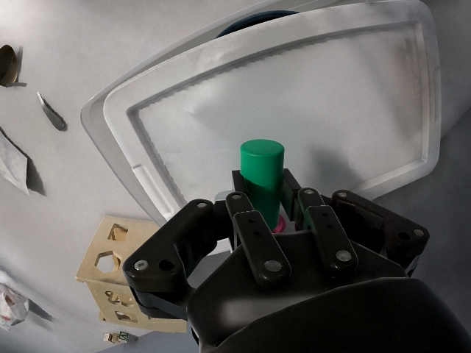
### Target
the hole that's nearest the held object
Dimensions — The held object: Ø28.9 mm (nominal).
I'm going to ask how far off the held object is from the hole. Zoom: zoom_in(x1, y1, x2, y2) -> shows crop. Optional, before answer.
zoom_in(170, 90, 340, 260)
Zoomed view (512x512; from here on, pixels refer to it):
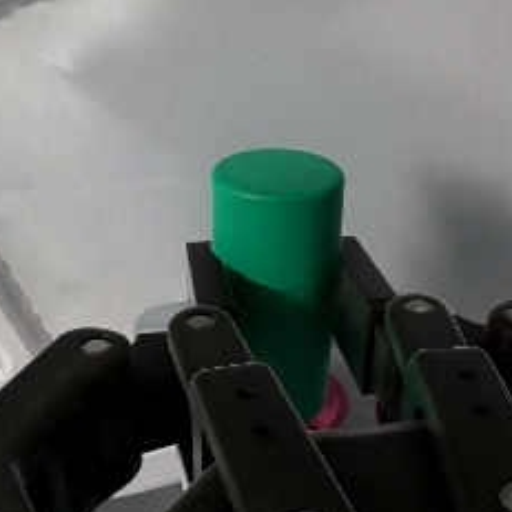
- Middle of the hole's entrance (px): (278, 403)
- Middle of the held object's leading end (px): (269, 395)
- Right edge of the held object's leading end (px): (326, 396)
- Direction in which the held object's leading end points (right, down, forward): [0.02, 0.88, 0.48]
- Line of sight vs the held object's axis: 51°
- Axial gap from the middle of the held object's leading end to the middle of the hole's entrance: 3 mm
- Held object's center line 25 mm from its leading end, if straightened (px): (265, 317)
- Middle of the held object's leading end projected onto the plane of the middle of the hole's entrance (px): (270, 403)
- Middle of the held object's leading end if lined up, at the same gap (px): (278, 395)
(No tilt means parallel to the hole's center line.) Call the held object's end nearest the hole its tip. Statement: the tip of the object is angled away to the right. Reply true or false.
false
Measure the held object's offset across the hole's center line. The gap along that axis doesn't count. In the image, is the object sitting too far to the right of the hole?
No
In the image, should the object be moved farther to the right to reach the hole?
Yes
